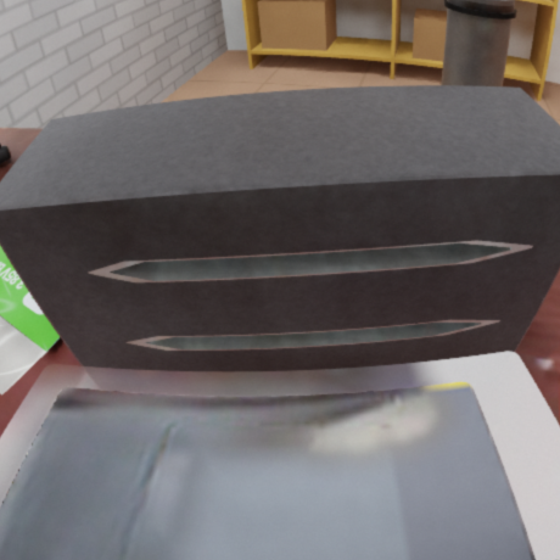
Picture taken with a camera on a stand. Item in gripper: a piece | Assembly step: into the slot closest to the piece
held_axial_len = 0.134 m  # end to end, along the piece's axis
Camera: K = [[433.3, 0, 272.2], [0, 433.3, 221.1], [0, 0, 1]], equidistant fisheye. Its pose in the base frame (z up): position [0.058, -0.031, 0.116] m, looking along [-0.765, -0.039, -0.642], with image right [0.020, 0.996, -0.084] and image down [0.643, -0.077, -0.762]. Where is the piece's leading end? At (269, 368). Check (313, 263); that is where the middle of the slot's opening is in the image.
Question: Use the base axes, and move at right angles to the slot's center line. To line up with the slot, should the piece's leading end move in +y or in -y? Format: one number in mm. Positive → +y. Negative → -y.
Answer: 8.3

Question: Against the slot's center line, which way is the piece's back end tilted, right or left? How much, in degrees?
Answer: 0°

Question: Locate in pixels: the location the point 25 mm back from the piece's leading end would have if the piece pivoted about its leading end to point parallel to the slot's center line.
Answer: (267, 523)

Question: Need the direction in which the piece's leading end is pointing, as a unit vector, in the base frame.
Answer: [-0.97, 0.02, -0.25]

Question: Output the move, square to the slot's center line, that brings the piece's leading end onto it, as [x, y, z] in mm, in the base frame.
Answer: [0.2, 8.3, -0.3]

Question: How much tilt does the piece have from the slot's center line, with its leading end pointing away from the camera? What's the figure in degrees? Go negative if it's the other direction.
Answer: 15

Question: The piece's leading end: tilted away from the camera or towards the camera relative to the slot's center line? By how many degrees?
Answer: Away, 15°

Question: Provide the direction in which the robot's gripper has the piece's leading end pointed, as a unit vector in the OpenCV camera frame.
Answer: [0.03, -0.43, 0.90]

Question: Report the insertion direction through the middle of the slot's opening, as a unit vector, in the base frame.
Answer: [-1.00, 0.03, 0.00]

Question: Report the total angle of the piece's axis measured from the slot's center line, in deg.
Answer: 15°
